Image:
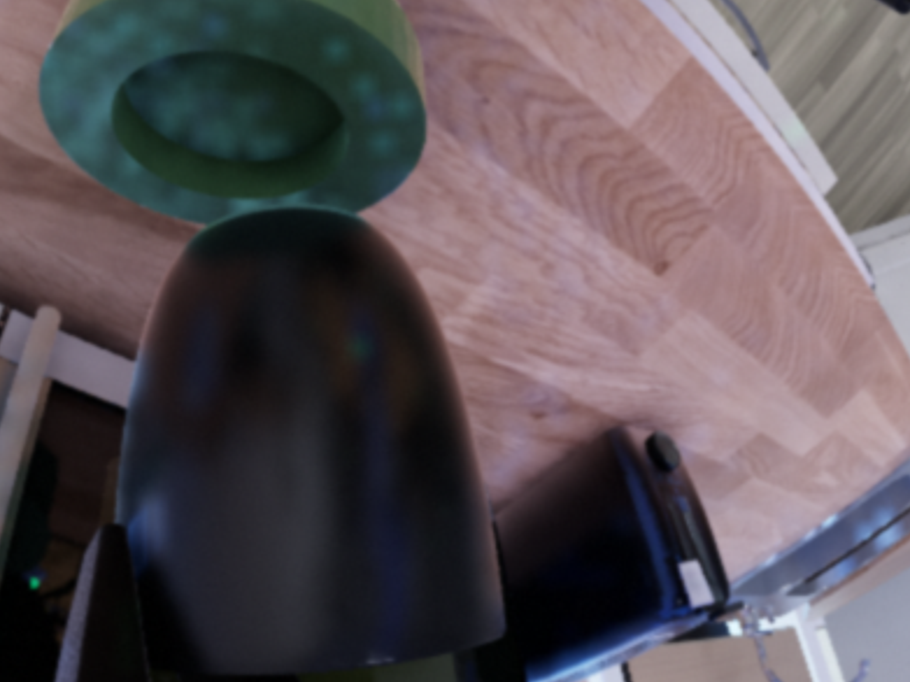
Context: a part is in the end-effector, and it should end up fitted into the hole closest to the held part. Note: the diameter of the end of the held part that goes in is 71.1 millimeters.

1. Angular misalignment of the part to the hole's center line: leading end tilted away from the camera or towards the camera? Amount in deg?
away, 5 degrees
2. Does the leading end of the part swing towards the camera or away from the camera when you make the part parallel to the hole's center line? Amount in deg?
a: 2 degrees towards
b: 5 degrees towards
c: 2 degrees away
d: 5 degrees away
b
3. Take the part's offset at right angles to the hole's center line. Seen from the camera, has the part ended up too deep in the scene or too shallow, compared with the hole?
Too deep
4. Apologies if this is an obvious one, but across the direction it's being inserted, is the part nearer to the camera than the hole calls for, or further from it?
further
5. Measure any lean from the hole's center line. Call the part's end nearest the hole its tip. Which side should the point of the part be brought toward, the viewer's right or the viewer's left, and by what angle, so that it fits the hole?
The viewer's right, 8°
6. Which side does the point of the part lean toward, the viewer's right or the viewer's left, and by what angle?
The viewer's left, 8°
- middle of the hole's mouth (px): (227, 135)
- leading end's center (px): (284, 263)
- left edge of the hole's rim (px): (111, 121)
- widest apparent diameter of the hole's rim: 239 px
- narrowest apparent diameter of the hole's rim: 144 px
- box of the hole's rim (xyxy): [110, 50, 348, 198]
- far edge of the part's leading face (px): (275, 311)
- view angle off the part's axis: 60 degrees
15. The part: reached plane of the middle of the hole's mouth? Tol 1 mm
no
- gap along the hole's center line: 38.7 mm
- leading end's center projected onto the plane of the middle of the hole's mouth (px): (295, 149)
